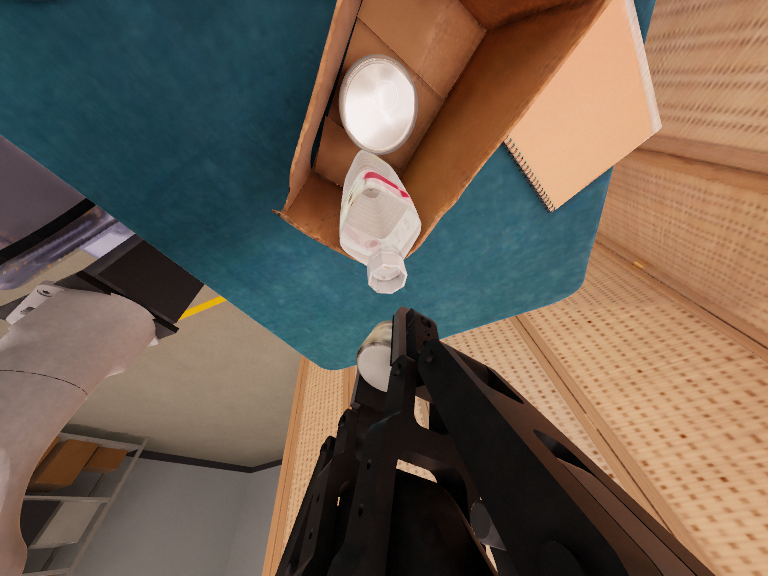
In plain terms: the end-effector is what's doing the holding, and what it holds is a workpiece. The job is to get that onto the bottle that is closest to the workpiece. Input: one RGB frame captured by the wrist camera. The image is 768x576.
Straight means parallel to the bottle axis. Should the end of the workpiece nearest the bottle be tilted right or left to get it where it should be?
left
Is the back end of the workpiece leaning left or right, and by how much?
Left, 23°
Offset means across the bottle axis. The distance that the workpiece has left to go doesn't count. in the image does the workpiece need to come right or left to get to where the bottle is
right
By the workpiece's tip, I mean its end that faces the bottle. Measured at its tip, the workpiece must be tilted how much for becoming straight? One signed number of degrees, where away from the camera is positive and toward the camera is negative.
-25°
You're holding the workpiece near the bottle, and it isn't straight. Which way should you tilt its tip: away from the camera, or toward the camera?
toward
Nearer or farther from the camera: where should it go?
nearer
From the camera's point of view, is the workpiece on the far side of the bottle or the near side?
The far side
